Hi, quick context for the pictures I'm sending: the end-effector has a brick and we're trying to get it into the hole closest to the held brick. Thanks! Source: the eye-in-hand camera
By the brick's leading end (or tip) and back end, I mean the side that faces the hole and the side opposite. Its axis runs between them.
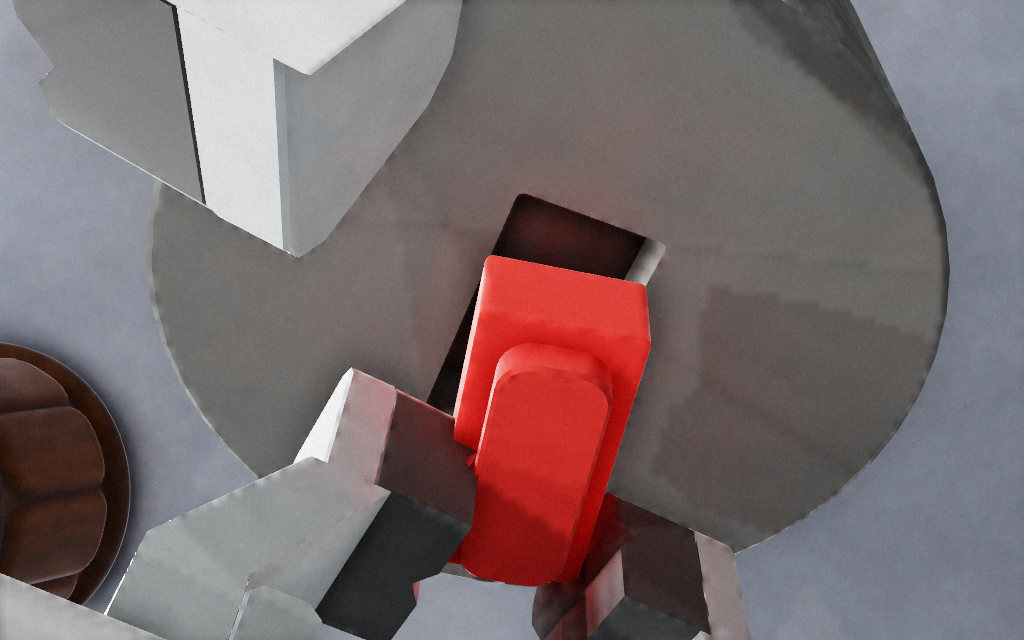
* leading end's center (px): (535, 397)
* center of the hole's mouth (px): (537, 332)
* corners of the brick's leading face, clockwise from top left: (486, 253), (648, 284), (576, 520), (436, 495)
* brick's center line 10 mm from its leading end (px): (532, 458)
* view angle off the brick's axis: 36°
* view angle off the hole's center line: 38°
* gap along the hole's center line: 0.010 m
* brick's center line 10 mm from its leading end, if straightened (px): (529, 464)
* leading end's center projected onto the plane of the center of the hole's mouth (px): (540, 336)
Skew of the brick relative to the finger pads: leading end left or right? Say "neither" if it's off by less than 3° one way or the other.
neither
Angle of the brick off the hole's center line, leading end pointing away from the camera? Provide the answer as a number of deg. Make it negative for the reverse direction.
5
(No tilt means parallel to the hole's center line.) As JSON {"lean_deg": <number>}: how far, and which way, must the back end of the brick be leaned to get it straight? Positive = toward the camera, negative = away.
{"lean_deg": -5}
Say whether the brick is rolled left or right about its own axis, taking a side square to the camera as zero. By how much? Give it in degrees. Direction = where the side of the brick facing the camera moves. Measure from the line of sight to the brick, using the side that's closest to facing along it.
right, 9°
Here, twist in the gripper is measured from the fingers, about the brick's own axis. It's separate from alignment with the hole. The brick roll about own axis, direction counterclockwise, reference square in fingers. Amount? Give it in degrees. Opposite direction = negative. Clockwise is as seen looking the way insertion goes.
18
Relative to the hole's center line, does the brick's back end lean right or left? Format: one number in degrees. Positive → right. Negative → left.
1
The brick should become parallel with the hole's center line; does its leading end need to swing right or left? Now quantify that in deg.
right, 1°
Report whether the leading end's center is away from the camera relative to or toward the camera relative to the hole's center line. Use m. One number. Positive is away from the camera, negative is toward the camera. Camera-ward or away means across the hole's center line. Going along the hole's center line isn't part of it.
0.001
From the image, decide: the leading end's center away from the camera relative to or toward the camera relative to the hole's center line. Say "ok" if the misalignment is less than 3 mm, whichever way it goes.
ok
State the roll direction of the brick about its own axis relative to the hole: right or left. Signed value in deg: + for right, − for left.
-10
